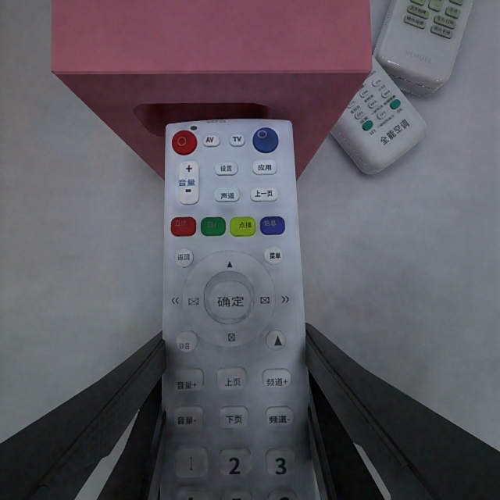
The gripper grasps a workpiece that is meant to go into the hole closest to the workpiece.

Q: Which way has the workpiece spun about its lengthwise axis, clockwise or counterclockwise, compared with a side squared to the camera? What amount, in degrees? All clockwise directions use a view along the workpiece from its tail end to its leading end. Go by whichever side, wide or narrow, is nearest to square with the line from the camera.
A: counterclockwise, 4°
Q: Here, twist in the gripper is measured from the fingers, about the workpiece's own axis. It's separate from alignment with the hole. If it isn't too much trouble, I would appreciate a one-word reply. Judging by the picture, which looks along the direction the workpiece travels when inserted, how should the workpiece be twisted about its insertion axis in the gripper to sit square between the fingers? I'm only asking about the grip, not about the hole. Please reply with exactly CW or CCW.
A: CW
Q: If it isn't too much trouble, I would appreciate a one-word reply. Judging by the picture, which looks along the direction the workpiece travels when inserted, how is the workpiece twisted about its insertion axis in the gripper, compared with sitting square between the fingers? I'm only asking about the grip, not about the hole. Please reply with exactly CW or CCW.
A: CCW
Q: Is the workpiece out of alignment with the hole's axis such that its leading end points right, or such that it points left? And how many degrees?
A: 0°
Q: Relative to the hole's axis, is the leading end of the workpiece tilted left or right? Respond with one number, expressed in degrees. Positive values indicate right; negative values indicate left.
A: 0
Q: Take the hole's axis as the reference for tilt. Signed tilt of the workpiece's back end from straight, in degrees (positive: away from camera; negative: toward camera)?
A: -6°
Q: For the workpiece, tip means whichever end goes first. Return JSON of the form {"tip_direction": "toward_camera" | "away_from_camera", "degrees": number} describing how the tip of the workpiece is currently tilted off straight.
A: {"tip_direction": "away_from_camera", "degrees": 6}
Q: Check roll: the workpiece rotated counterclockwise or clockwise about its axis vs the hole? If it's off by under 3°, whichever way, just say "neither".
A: neither
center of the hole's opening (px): [206, 122]
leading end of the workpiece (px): [229, 129]
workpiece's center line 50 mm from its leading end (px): [232, 249]
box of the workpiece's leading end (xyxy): [167, 115, 288, 141]
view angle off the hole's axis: 61°
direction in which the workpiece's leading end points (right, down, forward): [-0.03, -0.99, 0.14]
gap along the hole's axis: 3 mm
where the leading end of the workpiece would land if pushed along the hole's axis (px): [229, 122]
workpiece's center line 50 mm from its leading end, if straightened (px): [232, 250]
